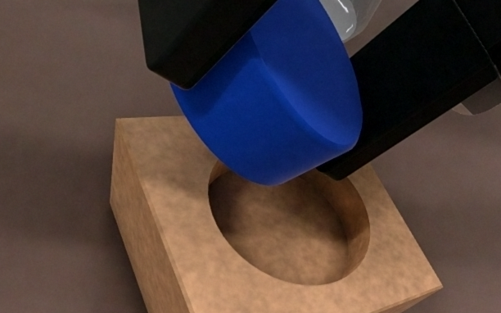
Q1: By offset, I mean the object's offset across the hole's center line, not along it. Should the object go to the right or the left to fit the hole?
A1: It should go to the right.

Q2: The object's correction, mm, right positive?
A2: 20.2 mm

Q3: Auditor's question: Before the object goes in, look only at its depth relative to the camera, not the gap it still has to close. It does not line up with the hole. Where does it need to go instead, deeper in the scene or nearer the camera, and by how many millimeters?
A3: Nearer the camera, 8.0 mm

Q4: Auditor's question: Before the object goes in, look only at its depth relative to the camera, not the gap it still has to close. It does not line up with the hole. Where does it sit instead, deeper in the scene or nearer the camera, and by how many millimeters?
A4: Deeper in the scene, 8.0 mm

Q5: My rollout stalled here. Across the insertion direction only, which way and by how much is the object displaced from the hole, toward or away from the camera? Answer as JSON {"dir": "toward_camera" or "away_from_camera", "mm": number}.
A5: {"dir": "away_from_camera", "mm": 8.0}

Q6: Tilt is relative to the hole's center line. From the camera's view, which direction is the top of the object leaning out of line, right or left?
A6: Right

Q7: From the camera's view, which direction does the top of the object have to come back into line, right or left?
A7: Left
